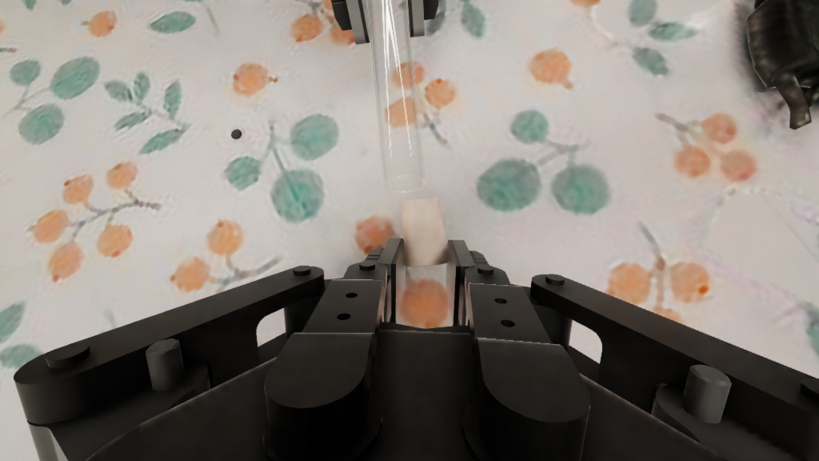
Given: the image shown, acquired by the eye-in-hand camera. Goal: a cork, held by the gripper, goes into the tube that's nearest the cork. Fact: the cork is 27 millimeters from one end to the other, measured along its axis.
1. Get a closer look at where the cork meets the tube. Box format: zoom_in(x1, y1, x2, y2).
zoom_in(340, 150, 500, 310)
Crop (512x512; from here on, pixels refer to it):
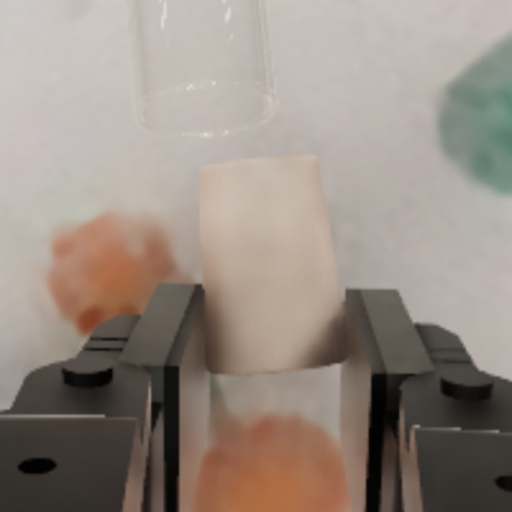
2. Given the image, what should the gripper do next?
Tilt the cork's back end 13° toward the camera, pivoting on its leading end. Shift the cork 6.2 mm left. Then push it straight in.
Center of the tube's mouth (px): (206, 115)
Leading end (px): (258, 162)
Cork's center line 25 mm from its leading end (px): (276, 349)
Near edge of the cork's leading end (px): (258, 157)
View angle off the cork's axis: 85°
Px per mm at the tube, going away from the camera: 2.7
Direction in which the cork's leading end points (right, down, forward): [-0.10, -1.00, -0.01]
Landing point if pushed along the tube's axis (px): (252, 111)
